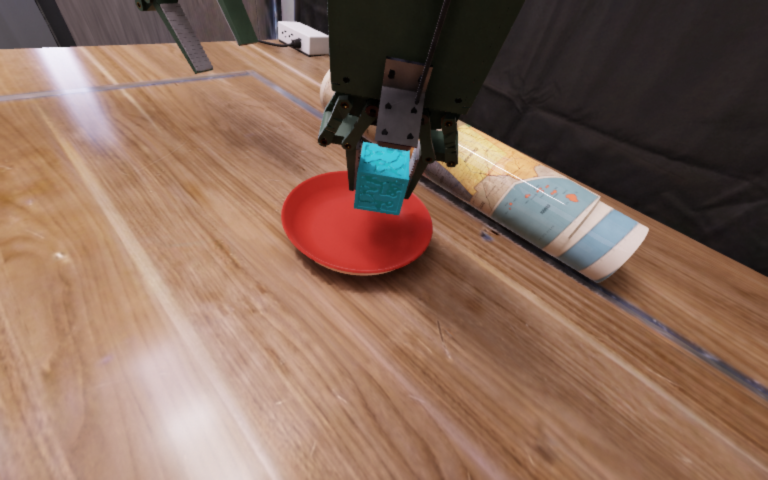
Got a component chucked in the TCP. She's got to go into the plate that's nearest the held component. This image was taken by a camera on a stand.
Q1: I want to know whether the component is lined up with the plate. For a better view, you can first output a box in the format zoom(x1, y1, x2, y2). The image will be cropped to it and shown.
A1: zoom(200, 50, 520, 370)
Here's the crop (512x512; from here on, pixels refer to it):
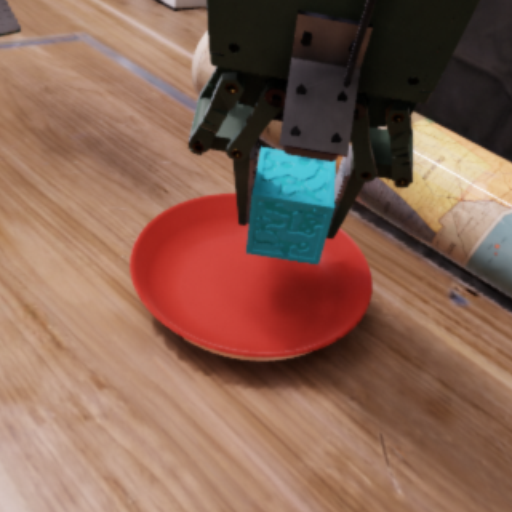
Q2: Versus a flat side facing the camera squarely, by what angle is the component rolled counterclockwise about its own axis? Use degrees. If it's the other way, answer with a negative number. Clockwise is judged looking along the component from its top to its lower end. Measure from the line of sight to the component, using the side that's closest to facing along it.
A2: 3
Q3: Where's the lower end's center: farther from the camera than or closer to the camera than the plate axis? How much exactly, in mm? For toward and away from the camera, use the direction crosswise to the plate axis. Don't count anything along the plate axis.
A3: 12.5 mm farther
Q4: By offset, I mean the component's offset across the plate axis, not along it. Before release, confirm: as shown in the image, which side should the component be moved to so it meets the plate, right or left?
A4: Left
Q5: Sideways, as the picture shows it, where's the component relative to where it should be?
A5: Too far right
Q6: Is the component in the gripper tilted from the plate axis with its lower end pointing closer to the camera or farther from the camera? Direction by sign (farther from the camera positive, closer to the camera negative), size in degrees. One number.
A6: 6
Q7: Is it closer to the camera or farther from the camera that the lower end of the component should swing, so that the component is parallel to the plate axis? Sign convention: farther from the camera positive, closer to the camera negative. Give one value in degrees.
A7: -6
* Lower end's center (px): (285, 234)
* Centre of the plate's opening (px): (256, 260)
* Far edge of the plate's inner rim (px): (268, 197)
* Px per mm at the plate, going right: 1.4
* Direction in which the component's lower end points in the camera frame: [-0.15, 0.62, 0.77]
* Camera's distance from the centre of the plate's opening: 34.3 cm
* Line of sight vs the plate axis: 50 deg
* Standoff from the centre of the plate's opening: 18.5 mm
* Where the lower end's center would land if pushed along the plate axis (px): (281, 254)
